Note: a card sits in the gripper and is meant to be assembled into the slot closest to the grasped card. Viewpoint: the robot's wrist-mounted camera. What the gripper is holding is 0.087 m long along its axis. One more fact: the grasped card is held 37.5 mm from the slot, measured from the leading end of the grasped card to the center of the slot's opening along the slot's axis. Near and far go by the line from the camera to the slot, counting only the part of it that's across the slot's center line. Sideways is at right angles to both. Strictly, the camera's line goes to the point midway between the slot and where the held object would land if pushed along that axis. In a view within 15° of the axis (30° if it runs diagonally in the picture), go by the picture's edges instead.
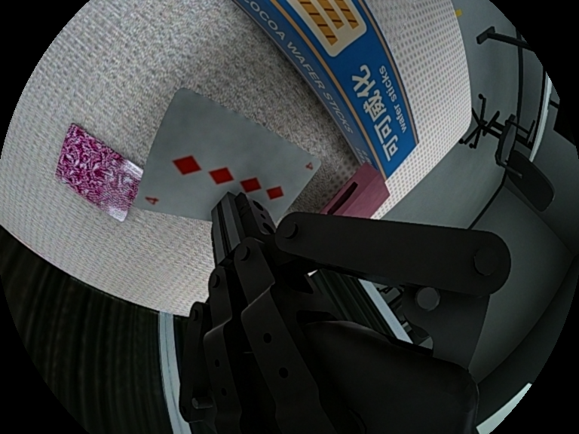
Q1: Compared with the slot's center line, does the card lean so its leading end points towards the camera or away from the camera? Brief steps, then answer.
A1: If it were straight, the card would be seen about 37° from end-on
It's seen about 43° from end-on
Its tail end leans 43 - 37 = 6° away from the camera, so its leading end points towards the camera
Answer: towards
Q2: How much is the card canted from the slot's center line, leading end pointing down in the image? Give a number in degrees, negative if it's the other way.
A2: -4
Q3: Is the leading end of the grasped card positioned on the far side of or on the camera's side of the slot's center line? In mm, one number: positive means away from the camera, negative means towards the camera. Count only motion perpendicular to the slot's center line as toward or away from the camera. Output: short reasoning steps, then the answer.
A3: Leading end at (295, 198), slot at (329, 213)
Gap along the axis ≈ 37.5 mm
Pushed straight in, it lands at (321, 210)
Its miss has a component of 8.9 px away from the camera
Scale that way ≈ 1.15 px/mm
Offset = 8.9 / 1.15 = 7.7 mm
Answer: 7.7
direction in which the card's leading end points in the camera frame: [0.66, 0.15, 0.73]
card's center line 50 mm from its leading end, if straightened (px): (233, 170)
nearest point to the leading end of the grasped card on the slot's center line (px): (305, 201)
